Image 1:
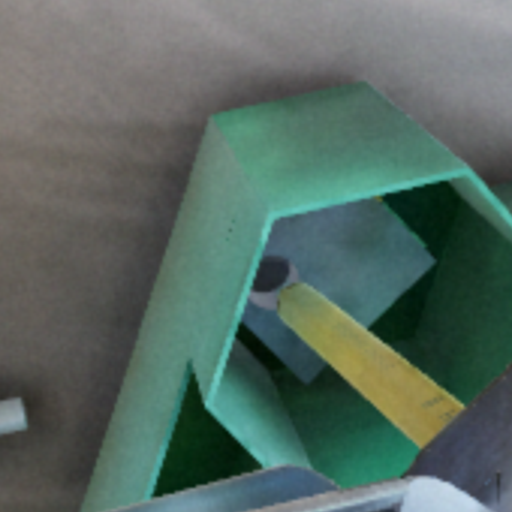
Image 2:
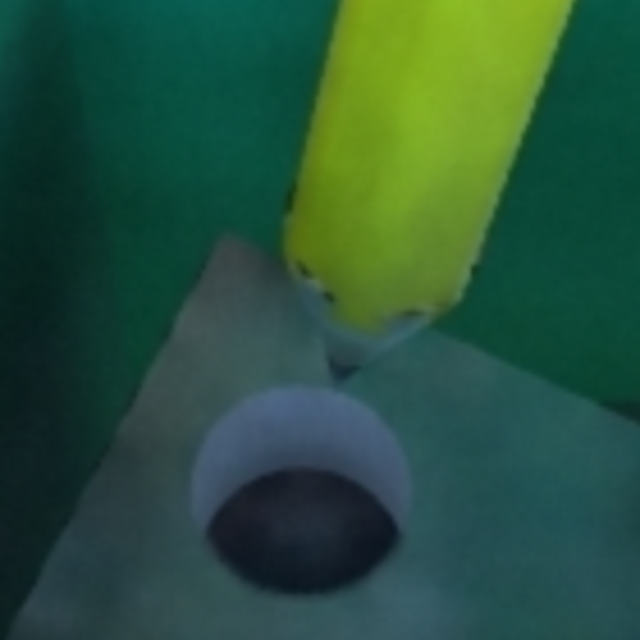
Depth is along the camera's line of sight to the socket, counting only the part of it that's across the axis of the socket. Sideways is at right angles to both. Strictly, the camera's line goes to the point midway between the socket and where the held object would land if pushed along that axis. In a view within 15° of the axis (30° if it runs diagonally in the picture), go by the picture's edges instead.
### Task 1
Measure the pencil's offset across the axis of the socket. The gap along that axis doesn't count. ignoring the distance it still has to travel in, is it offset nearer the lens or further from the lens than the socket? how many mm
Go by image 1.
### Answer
nearer the lens, 2 mm

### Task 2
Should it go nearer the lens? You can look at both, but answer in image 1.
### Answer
No

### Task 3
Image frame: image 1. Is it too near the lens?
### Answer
Yes

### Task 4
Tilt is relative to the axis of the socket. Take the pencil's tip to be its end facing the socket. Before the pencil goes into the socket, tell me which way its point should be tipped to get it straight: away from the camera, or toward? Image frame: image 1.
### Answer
Toward

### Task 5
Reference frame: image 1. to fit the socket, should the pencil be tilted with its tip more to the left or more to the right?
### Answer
right
